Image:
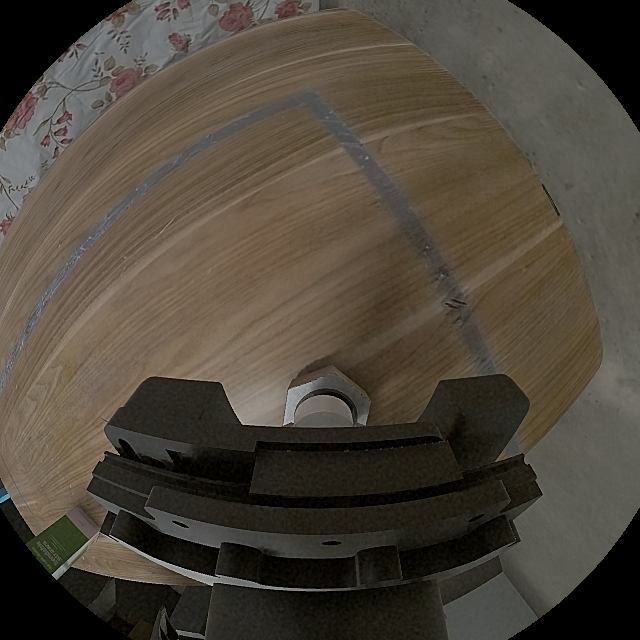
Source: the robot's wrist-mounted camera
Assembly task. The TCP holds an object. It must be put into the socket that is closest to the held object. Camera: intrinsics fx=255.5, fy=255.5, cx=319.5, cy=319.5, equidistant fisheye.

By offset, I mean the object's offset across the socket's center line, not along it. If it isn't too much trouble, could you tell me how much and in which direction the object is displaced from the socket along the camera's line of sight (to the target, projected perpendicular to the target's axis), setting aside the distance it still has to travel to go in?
5.8 mm toward the camera
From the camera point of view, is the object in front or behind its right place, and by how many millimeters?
In front, 5.8 mm
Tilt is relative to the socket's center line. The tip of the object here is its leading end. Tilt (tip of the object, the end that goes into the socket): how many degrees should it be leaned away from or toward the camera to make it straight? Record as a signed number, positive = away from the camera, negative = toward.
13°
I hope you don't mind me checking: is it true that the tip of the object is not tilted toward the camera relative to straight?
No
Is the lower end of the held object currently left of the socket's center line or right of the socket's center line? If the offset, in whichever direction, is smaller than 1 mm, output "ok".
Left
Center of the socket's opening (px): x=325, y=418
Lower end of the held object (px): x=323, y=419
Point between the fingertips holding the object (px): x=321, y=428
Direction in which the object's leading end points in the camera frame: [-0.01, -0.22, 0.98]
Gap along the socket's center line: 1.57 cm
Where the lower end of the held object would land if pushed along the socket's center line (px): x=322, y=411
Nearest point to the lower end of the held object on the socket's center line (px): x=326, y=427
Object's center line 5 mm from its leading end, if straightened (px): x=323, y=422
